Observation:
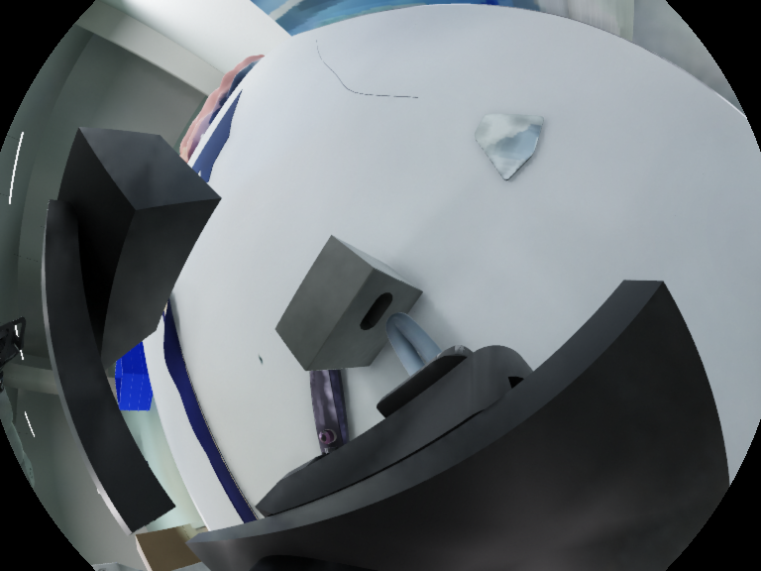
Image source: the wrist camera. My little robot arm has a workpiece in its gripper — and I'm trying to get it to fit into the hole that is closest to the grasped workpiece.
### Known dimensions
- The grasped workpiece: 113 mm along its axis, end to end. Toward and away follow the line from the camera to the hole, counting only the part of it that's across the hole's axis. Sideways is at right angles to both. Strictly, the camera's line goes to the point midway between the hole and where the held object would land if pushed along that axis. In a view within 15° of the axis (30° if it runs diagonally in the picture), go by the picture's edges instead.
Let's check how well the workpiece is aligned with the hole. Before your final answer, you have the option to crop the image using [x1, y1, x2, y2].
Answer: [340, 240, 480, 380]
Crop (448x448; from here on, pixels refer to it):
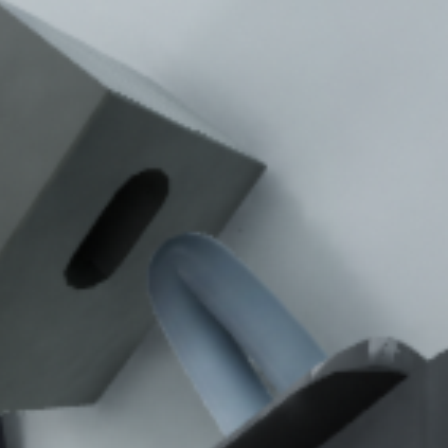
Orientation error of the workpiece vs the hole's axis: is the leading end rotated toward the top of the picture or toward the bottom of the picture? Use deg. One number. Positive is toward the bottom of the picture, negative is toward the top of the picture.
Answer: -12
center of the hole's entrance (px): (118, 230)
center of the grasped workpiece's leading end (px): (165, 244)
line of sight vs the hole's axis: 62 degrees
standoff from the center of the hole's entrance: 7.8 mm
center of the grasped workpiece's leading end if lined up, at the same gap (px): (150, 259)
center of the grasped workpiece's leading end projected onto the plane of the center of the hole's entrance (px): (132, 215)
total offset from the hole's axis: 3.4 mm
